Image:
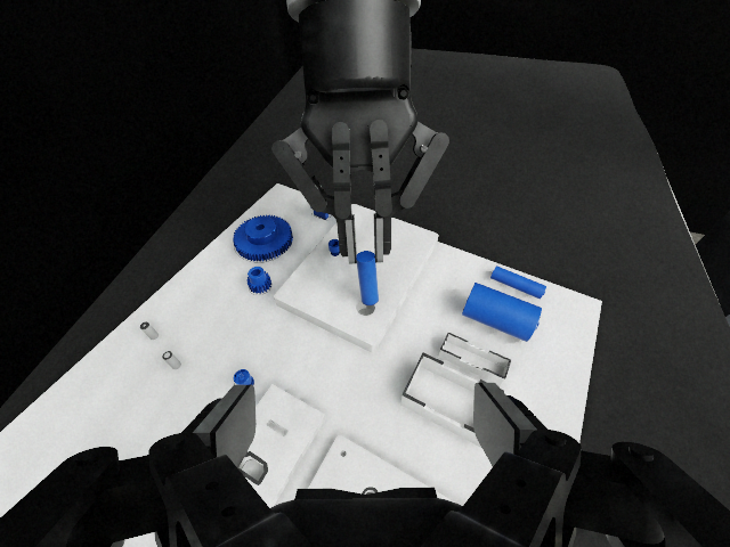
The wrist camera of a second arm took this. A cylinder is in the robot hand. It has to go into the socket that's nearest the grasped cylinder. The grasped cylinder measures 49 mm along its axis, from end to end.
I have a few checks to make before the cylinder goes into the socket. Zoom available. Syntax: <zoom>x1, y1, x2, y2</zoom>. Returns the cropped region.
<zoom>330, 230, 450, 350</zoom>
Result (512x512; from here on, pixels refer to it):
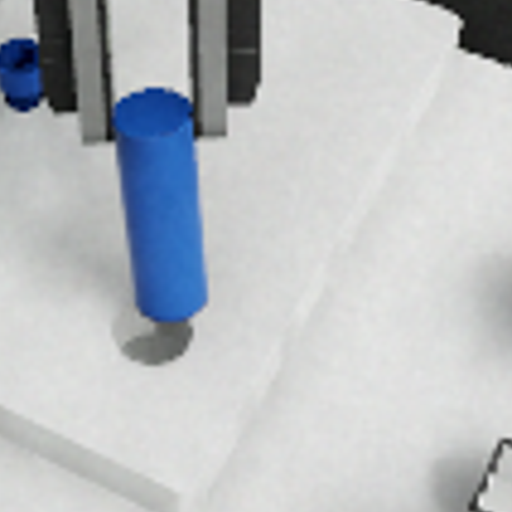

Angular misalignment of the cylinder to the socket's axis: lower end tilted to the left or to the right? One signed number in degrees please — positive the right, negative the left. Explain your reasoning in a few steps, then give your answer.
Lower end at (171, 298)
30 mm back along its center line: (159, 188)
If it were straight, that would be at (172, 210)
The difference has a component of 13.2 px to the left
At about 5.04 px/mm, that's 13.2 / 5.04 = 2.6 mm
Its back end leans asin(2.6 / 30) = 5° that way, so its lower end points to the right
Final answer: 5

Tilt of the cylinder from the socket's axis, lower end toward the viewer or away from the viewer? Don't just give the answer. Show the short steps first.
If it were straight, the cylinder would be seen about 35° from end-on
It's seen about 47° from end-on
Its back end leans 47 - 35 = 12° away from the viewer, so its lower end points toward the viewer
Final answer: toward

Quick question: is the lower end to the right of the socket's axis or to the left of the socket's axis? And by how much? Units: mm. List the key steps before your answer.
Lower end at (171, 298), socket at (152, 331)
Gap along the axis ≈ 4.9 mm
Pushed straight in, it lands at (171, 311)
Its miss has a component of 18.3 px to the right
Scale that way ≈ 4.68 px/mm
Offset = 18.3 / 4.68 = 3.9 mm
Final answer: 3.9 mm right

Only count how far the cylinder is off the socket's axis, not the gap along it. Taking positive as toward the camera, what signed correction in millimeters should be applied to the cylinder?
+5.0 mm

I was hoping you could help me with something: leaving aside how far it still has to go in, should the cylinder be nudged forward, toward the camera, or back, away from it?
forward

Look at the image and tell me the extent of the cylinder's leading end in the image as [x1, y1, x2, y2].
[134, 272, 208, 325]

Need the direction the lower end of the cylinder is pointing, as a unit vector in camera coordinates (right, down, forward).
[0.09, 0.77, 0.63]

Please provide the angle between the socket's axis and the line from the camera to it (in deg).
34
